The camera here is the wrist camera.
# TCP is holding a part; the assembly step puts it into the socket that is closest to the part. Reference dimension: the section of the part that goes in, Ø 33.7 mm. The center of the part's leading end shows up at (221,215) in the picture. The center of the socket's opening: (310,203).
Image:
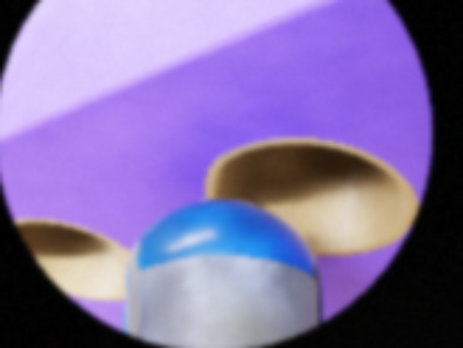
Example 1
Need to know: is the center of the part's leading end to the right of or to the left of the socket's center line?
left
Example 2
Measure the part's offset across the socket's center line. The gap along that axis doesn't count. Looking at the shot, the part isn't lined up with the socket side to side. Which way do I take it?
Right
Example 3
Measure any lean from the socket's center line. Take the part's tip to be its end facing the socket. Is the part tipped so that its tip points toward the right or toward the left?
Its tip points toward the left.
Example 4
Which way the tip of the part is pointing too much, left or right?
It points too much to the left.
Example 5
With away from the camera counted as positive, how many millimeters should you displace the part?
-4.4 mm
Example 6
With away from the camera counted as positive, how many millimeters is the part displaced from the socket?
4.4 mm
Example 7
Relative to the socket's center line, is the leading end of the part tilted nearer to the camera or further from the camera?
nearer
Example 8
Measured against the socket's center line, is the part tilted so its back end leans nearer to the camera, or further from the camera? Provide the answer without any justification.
further
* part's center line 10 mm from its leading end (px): (221,265)
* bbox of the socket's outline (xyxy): [213, 143, 409, 252]
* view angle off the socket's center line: 58 deg
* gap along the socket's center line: 3.0 mm
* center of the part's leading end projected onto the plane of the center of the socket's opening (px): (224,201)
